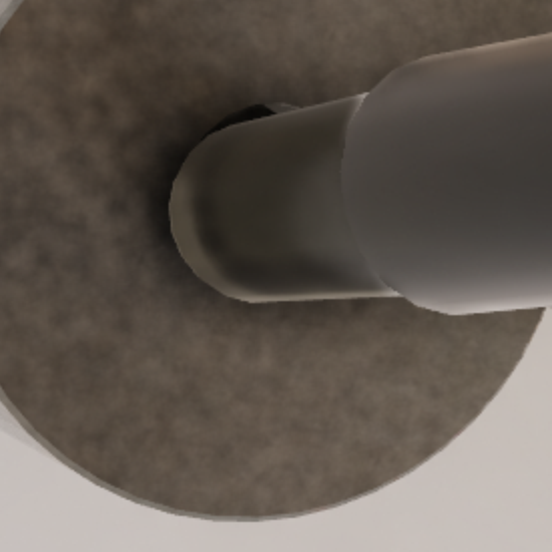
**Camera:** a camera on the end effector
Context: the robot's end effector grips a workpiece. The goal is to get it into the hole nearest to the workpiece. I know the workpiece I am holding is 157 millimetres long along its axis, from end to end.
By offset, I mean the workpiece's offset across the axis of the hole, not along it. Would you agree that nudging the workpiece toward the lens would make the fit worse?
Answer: Yes
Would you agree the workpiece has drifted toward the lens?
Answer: Yes
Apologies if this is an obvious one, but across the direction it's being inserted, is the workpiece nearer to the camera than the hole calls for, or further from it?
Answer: nearer
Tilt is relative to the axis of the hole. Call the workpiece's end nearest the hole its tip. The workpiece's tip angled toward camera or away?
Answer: toward
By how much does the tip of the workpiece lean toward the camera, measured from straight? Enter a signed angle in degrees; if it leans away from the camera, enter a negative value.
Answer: 3.9°
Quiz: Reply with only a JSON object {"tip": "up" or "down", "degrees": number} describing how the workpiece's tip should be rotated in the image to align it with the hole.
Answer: {"tip": "up", "degrees": 10.5}
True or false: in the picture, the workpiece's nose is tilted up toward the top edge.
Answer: False
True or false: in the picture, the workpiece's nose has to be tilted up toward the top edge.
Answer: True
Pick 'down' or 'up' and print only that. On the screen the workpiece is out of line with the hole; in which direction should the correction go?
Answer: up
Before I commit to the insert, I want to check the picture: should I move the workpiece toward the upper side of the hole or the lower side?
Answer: Move it toward the upper side in the picture.
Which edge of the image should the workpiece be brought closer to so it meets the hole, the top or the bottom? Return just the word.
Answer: top
